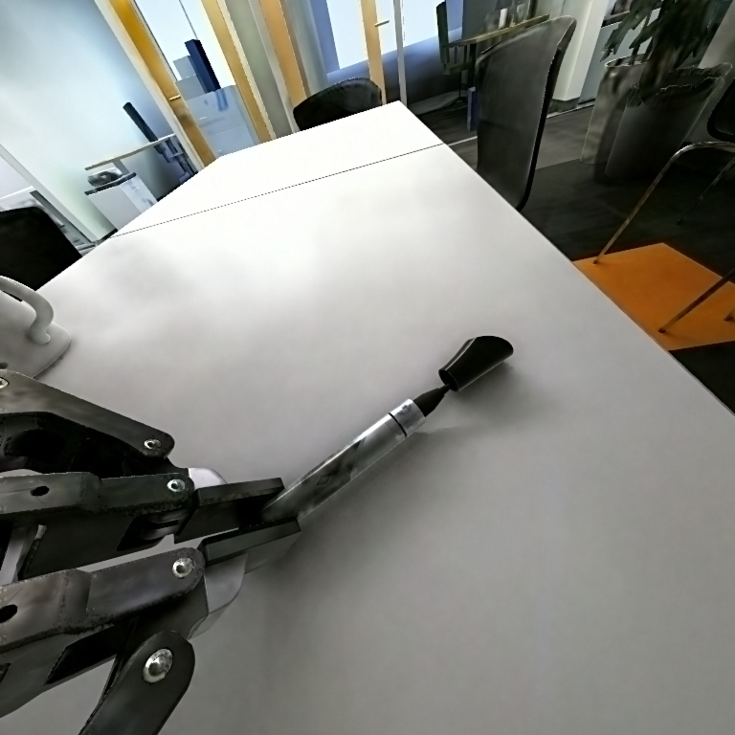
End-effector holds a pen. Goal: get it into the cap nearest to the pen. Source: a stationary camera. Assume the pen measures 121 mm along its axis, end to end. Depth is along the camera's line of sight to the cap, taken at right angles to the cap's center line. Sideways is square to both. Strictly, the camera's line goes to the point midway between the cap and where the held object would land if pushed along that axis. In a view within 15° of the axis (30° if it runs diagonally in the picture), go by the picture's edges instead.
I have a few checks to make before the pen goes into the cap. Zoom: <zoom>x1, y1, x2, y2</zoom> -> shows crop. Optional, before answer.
<zoom>390, 350, 490, 450</zoom>
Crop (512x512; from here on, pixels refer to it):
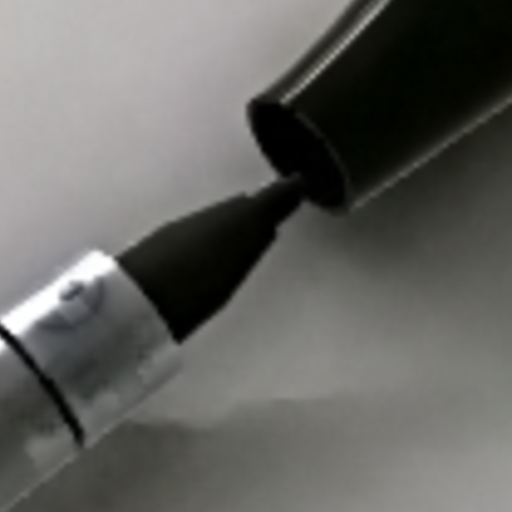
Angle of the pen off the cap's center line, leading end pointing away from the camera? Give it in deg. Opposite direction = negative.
1
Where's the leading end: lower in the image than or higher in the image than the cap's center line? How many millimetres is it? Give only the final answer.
lower, 2.4 mm
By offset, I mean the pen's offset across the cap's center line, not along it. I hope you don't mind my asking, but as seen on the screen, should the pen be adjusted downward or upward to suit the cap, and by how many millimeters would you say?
Upward, 2.4 mm
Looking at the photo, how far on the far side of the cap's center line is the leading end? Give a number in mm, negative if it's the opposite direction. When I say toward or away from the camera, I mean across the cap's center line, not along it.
-3.3
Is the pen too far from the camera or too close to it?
Too close to the camera, by 3.3 mm.
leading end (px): [305, 179]
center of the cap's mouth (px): [298, 155]
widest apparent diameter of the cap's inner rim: 129 px
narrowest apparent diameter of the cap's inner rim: 52 px
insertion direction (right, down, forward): [0.81, -0.55, 0.19]
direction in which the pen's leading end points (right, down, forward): [0.81, -0.55, 0.21]
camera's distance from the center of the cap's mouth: 14.6 cm
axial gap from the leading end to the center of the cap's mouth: 2.7 mm
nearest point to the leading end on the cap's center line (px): [280, 169]
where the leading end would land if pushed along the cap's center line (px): [324, 165]
